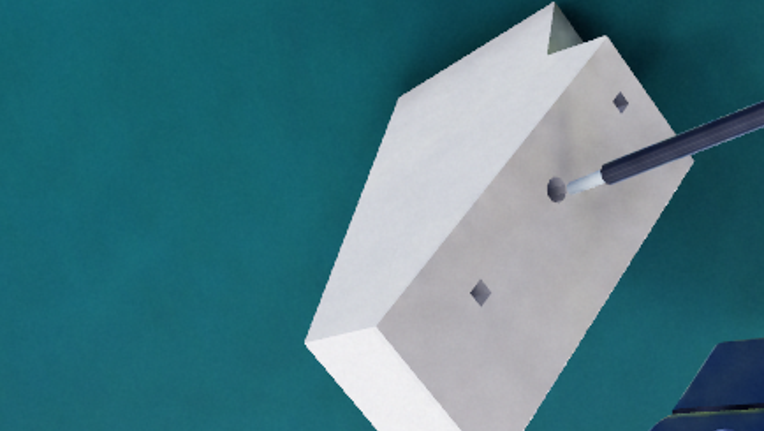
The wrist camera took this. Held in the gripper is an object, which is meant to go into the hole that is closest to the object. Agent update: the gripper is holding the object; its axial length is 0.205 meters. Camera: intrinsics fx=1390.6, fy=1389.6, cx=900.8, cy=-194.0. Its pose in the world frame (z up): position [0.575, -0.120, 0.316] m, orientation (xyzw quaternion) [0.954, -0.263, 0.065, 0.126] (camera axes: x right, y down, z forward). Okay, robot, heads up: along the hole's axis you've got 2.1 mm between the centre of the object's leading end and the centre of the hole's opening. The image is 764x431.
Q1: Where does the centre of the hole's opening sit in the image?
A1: (556, 189)
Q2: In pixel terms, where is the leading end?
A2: (571, 188)
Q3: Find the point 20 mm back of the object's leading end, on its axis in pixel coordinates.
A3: (647, 158)
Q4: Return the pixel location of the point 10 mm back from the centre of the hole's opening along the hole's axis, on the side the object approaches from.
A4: (595, 179)
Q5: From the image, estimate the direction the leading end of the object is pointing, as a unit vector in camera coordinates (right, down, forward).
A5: [-0.80, 0.39, 0.46]
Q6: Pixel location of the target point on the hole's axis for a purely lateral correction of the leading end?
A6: (564, 187)
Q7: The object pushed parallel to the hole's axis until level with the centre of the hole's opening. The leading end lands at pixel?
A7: (563, 190)
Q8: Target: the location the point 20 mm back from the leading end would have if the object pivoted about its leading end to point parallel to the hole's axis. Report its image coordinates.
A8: (650, 166)
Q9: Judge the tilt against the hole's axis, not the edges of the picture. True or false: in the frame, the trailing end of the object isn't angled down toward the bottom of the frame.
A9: True
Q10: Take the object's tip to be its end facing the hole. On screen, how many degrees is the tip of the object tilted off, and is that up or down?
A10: 4.2°, down
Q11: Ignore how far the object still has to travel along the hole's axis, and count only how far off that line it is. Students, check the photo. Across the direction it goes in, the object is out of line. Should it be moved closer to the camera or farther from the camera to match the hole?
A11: Closer
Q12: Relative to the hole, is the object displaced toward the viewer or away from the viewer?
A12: Away from the viewer
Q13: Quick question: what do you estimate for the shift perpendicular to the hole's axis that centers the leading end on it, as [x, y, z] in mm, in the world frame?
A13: [-0.6, 1.2, 1.0]
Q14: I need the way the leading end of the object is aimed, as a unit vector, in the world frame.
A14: [-0.86, -0.07, -0.51]
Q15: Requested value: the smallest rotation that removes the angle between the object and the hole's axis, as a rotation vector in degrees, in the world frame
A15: [2, -2, -3]
